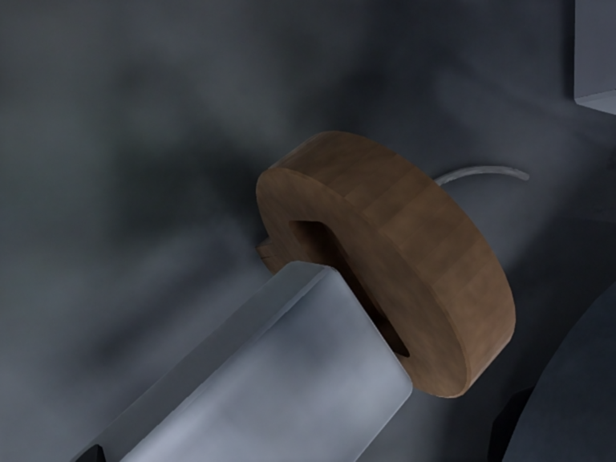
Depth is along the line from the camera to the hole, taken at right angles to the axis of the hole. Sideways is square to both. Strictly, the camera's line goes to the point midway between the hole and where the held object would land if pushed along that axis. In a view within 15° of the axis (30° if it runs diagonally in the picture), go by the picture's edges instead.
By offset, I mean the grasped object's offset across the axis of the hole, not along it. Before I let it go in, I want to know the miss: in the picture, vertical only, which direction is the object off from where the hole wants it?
Down

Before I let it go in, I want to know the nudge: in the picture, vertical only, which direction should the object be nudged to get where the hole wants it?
Up

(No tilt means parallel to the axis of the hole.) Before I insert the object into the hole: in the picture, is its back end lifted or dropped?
Dropped

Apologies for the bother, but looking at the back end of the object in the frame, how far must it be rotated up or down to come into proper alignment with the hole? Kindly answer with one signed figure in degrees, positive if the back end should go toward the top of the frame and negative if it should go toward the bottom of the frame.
+2°

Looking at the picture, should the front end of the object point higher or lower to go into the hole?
lower
